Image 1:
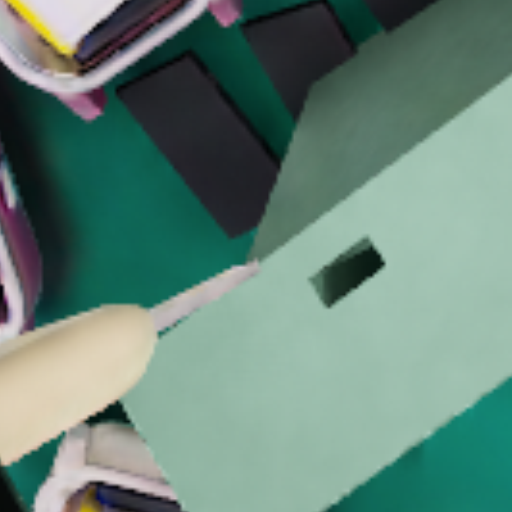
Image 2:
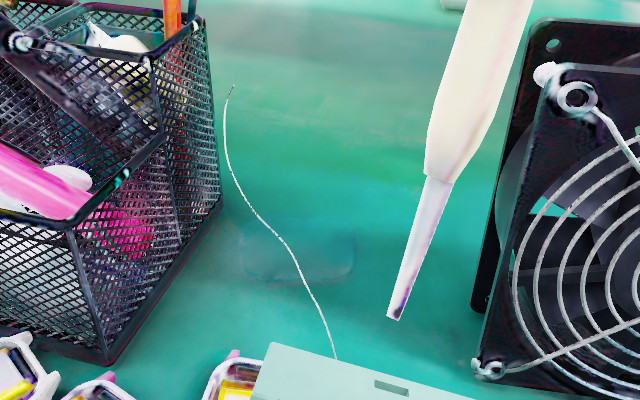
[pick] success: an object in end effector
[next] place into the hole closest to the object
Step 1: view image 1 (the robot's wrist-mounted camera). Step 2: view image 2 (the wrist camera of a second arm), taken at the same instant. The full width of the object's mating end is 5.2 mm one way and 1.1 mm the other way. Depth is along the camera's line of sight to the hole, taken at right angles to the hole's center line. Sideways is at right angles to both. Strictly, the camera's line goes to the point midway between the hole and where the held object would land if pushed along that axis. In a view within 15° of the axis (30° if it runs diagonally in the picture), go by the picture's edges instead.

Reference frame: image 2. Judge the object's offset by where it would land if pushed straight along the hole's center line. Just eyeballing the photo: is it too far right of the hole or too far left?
It's too far left.

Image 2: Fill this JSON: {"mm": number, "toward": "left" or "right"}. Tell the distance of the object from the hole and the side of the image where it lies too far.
{"mm": 4.1, "toward": "left"}

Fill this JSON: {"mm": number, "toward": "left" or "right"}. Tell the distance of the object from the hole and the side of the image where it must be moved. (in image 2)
{"mm": 4.1, "toward": "right"}

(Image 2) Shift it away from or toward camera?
Toward

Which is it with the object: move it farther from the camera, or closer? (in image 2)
Move it closer to the camera, 3.9 mm.

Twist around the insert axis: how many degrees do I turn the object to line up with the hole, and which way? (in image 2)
16°, counterclockwise

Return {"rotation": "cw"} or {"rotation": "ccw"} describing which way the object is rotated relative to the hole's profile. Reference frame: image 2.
{"rotation": "cw"}
